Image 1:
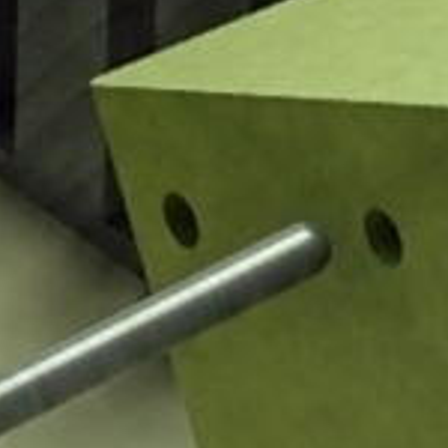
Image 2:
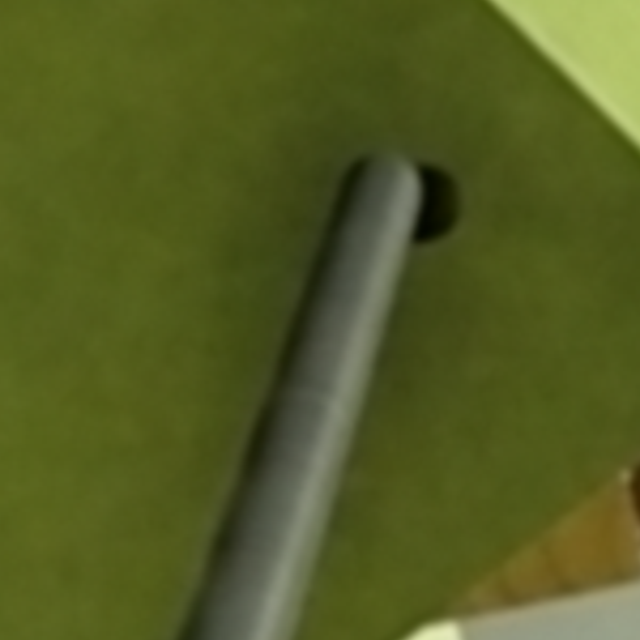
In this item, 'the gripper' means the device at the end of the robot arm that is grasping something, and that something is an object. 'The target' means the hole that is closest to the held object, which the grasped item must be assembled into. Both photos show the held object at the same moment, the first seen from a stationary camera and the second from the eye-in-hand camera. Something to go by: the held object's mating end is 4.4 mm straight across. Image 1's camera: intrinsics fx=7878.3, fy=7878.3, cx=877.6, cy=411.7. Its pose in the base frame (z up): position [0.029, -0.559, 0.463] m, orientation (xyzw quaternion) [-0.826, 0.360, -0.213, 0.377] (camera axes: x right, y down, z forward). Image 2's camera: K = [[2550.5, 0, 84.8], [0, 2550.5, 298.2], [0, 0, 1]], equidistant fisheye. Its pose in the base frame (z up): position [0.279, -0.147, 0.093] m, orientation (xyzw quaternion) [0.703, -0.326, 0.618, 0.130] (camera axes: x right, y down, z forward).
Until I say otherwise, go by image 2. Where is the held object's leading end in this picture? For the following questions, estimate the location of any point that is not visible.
(385, 176)
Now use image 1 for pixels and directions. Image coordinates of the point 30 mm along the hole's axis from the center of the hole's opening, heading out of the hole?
(71, 372)
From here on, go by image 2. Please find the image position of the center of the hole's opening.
(420, 204)
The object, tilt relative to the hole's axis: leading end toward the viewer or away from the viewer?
away
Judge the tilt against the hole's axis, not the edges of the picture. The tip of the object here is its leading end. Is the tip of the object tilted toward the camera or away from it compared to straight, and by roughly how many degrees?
Away from the camera, 2.7°
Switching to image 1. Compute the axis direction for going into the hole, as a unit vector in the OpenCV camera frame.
[0.76, -0.36, 0.54]
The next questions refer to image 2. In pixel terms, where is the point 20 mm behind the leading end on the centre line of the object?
(329, 348)
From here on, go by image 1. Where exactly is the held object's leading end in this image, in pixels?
(327, 239)
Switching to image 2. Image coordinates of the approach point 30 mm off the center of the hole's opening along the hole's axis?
(447, 499)
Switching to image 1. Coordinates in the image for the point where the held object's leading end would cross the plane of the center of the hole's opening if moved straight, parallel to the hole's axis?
(355, 227)
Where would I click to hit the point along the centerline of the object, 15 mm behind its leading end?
(166, 320)
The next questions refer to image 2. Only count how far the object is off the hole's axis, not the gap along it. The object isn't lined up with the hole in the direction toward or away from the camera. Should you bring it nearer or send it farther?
Farther
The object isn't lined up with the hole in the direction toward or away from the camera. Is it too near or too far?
Too near
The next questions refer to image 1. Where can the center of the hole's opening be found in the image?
(383, 237)
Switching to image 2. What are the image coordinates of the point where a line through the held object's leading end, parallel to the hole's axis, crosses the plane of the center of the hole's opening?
(383, 154)
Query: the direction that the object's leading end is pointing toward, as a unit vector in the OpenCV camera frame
[0.24, -0.46, 0.86]
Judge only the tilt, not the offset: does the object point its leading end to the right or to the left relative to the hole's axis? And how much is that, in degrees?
right, 9.5°
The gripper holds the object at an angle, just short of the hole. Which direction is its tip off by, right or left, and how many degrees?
Right, 9.5 degrees
